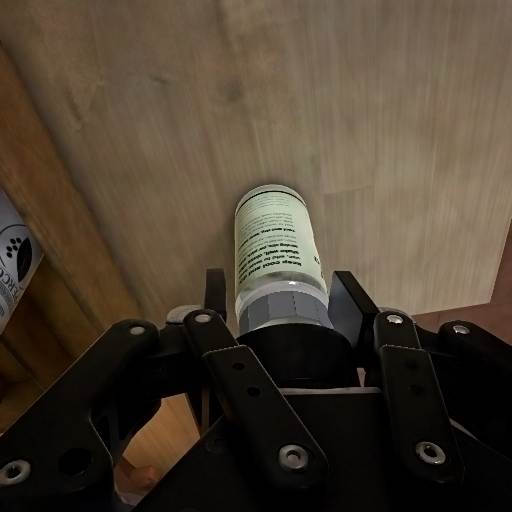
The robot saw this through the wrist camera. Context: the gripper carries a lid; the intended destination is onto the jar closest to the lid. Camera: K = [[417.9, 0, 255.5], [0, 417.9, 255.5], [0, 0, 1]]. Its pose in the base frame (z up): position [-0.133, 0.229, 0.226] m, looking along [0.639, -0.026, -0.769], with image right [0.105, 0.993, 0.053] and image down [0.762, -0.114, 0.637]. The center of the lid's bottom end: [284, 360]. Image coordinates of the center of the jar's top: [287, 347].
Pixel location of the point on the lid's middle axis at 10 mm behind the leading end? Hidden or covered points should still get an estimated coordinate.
[288, 386]
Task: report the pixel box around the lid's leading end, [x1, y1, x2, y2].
[217, 322, 352, 390]
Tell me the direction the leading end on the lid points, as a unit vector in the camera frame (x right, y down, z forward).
[-0.06, -0.73, 0.68]
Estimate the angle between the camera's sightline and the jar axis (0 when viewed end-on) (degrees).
52.4°
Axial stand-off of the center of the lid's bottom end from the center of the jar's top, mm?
27 mm
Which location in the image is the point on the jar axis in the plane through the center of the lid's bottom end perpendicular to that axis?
[294, 400]
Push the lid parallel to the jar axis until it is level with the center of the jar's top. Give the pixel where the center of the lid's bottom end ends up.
[277, 306]
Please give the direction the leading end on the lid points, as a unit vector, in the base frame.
[-0.14, 0.01, -0.99]
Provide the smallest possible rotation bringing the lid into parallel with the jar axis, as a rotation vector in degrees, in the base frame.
[0, -8, 0]
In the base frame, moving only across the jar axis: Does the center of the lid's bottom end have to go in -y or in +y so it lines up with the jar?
+y
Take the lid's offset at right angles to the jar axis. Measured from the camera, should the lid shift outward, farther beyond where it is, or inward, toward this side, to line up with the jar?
Outward
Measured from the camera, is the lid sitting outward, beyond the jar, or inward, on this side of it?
Inward
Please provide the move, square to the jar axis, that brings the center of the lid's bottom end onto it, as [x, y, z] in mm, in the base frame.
[27.2, 2.4, 0.0]
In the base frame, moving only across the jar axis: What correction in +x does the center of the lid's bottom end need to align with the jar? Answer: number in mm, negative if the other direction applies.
27
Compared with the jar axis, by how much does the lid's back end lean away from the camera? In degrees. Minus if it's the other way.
7.8
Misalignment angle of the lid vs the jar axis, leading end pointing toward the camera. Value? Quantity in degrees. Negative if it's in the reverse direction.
7.8
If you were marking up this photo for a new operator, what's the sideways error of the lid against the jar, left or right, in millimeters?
Left, 2 mm
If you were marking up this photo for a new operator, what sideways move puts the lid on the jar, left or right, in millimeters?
Right, 2 mm
